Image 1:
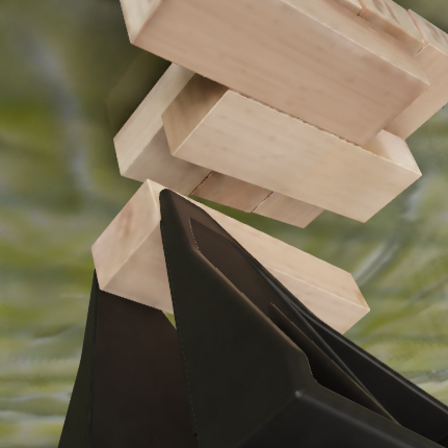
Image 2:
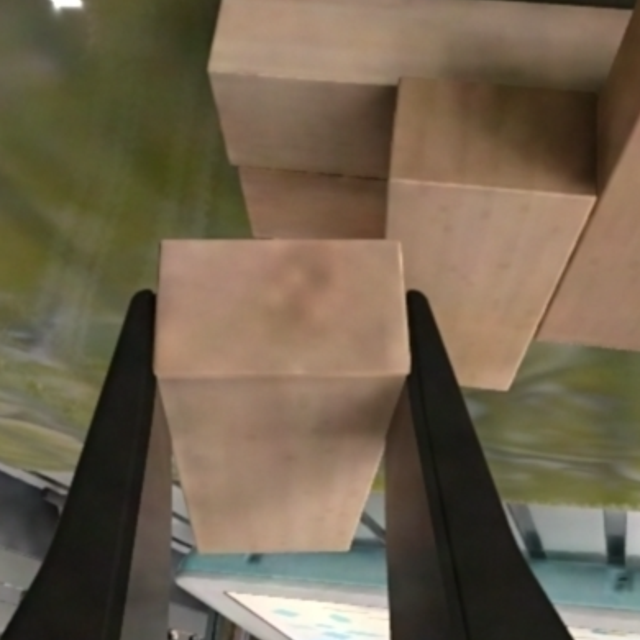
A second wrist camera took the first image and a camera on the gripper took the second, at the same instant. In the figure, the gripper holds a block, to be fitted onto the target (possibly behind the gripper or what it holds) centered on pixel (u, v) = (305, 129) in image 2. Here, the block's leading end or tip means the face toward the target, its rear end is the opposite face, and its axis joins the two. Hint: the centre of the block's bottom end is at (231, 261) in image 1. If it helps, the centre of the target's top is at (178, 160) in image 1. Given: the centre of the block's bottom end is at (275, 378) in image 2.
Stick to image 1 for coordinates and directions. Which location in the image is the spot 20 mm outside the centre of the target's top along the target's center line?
(193, 215)

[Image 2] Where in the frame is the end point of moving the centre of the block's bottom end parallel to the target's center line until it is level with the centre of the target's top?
(307, 165)

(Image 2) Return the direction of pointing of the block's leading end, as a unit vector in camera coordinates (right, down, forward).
[-0.03, -0.88, 0.48]

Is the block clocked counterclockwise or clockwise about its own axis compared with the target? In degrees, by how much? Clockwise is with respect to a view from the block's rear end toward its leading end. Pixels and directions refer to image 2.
clockwise, 4 degrees

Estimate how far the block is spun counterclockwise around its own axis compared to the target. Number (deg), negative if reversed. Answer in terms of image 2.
-4

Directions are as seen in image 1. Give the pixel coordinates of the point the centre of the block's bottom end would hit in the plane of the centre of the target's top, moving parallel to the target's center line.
(205, 170)

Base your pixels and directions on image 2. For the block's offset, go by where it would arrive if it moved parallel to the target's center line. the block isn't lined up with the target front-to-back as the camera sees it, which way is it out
back, away from the camera

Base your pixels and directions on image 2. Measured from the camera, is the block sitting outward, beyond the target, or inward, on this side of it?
Outward

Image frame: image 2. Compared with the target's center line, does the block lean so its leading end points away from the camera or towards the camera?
away

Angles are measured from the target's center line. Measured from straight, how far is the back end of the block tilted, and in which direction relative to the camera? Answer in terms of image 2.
5°, toward the camera

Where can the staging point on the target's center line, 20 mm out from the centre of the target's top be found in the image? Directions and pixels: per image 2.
(285, 260)

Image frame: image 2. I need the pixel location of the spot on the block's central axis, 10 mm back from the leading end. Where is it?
(276, 451)

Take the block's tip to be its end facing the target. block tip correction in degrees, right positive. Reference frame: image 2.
8

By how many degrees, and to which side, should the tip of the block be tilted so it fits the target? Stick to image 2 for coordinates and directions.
8° to the right

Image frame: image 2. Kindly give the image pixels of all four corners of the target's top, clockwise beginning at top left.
(203, 67), (401, 84), (393, 181), (226, 165)

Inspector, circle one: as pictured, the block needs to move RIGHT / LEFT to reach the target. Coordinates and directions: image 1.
Left

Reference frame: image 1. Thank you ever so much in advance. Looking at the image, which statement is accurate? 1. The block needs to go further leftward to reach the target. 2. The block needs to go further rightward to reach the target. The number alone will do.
1
